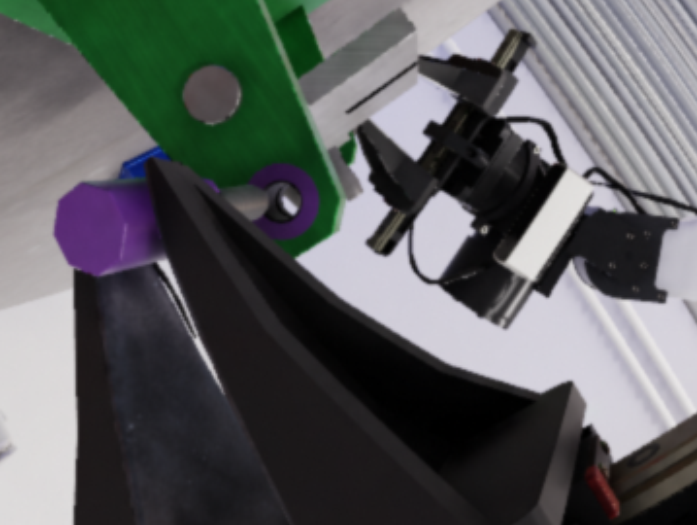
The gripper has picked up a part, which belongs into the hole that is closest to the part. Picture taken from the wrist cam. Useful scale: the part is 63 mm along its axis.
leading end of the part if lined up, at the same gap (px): [277, 201]
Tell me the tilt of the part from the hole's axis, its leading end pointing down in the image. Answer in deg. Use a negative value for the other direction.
-4
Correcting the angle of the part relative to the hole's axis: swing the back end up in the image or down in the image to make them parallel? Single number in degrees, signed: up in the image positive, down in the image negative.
4
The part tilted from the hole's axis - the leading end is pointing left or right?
right
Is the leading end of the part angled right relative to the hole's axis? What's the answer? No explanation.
yes
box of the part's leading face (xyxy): [244, 186, 271, 215]
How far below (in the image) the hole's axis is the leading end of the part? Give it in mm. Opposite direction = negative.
0
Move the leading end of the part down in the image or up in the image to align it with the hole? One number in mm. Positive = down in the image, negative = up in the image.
0
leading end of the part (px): [257, 201]
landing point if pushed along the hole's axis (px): [262, 200]
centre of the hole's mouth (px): [281, 201]
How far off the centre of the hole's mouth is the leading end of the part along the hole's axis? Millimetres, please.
Unclear from nearly end-on: about 0 to 7 mm. A look from the side would help.
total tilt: 12°
